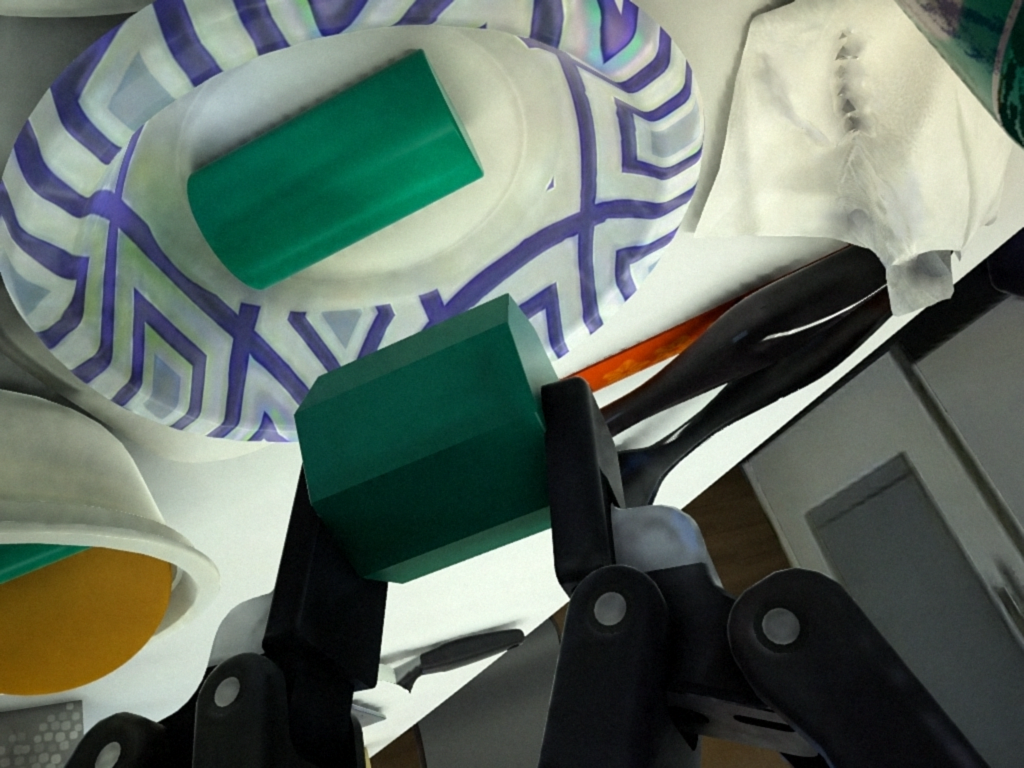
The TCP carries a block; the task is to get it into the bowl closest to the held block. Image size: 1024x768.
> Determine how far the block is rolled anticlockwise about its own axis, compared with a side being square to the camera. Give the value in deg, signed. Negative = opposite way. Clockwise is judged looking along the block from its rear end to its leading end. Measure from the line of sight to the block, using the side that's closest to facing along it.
17
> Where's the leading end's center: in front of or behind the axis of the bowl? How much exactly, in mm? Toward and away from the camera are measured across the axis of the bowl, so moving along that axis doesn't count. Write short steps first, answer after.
Leading end at (427, 351), bowl at (399, 276)
Gap along the axis ≈ 30.9 mm
Pushed straight in, it lands at (390, 230)
Its miss has a component of 46.1 px toward the viewer
Scale that way ≈ 2.87 px/mm
Offset = 46.1 / 2.87 = 16.1 mm
Answer: In front, 16.1 mm
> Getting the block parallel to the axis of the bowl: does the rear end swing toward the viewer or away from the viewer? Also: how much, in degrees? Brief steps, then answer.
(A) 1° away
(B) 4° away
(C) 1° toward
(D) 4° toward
If it were straight, the block would be seen about 59° from end-on
It's seen about 63° from end-on
Its rear end leans 63 - 59 = 4° away from the viewer, so its leading end points toward the viewer
Answer: D
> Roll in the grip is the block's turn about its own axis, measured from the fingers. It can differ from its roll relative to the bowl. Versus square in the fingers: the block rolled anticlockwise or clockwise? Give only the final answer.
Clockwise
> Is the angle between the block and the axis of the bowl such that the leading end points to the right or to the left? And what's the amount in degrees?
Right, 1°
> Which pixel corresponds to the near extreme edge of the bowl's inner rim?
(323, 32)
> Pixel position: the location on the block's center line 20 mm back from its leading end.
(454, 444)
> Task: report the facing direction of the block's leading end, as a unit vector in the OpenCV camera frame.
[-0.29, -0.87, 0.39]
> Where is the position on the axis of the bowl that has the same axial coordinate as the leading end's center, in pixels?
(433, 389)
